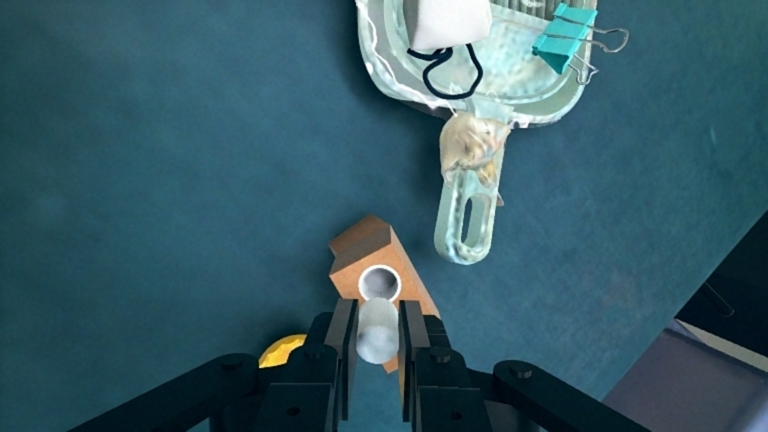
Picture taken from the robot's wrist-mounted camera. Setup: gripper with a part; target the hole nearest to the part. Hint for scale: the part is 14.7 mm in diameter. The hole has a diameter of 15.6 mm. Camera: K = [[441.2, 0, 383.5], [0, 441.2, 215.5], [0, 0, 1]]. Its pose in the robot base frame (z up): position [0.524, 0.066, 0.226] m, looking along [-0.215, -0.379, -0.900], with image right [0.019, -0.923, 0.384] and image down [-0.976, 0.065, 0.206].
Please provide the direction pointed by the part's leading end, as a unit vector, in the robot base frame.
[0.09, -0.38, -0.92]
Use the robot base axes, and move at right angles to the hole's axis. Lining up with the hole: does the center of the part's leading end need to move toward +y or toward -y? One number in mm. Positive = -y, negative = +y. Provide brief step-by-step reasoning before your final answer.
Move to the right ≈ 0.2 mm, along [-0.02, -0.92, 0.39]
Move away from the viewer ≈ -1.6 mm, along [-1.00, 0.02, 0.01]
y: 0.2 × -0.92 + -1.6 × 0.02 = -0.2 mm
=> 0.2
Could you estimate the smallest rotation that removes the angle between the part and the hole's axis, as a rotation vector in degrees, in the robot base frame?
[0, 6, -2]
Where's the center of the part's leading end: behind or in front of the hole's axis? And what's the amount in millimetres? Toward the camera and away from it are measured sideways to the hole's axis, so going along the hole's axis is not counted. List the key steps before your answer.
Leading end at [378, 313], hole at [379, 285]
Gap along the axis ≈ 26.1 mm
Pushed straight in, it lands at [379, 288]
Its miss has a component of 3.5 px away from the viewer
Scale that way ≈ 2.18 px/mm
Offset = 3.5 / 2.18 = 1.6 mm
=> behind, 1.6 mm
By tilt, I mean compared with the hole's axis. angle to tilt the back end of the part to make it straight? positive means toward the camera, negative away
+6°
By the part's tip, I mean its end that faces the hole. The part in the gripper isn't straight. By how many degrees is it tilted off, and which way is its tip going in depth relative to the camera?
6°, tip toward the camera
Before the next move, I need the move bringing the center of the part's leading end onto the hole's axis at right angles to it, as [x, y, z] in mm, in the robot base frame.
[1.6, -0.2, 0.1]
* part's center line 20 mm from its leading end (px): [377, 344]
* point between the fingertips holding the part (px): [377, 334]
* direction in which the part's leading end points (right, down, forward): [0.00, -0.30, 0.95]
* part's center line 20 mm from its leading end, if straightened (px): [377, 338]
